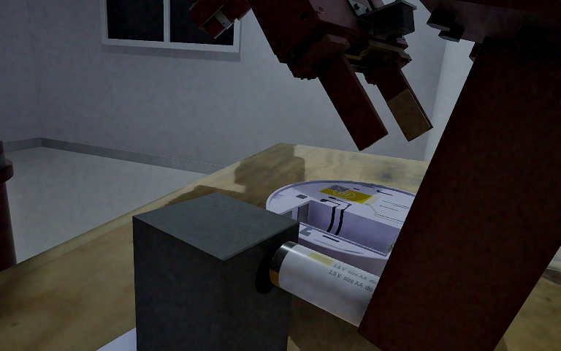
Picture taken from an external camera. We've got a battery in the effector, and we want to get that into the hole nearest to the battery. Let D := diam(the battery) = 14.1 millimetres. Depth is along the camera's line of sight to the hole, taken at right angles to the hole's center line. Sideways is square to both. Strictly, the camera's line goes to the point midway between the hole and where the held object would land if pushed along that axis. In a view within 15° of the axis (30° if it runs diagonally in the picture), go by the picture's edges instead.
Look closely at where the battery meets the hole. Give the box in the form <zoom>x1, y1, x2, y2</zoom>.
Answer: <zoom>190, 150, 390, 350</zoom>
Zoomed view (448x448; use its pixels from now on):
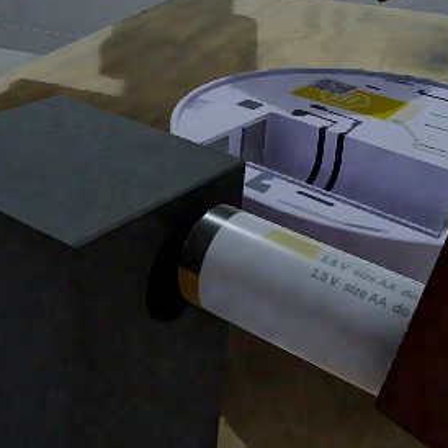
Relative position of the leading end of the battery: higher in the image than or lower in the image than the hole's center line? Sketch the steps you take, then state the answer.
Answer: Leading end at (206, 251), hole at (180, 271)
Gap along the axis ≈ 3.0 mm
Pushed straight in, it lands at (189, 243)
Its miss has a component of 28.5 px up in the image
Scale that way ≈ 7.28 px/mm
Offset = 28.5 / 7.28 = 3.9 mm
Final answer: Higher
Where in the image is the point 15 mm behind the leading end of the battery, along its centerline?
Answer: (300, 294)
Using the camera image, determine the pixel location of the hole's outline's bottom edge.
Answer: (158, 322)
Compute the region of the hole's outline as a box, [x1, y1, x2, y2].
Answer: [145, 219, 211, 323]
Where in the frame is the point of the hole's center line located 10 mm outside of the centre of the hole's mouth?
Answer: (239, 298)
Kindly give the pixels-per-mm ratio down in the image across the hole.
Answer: 7.3
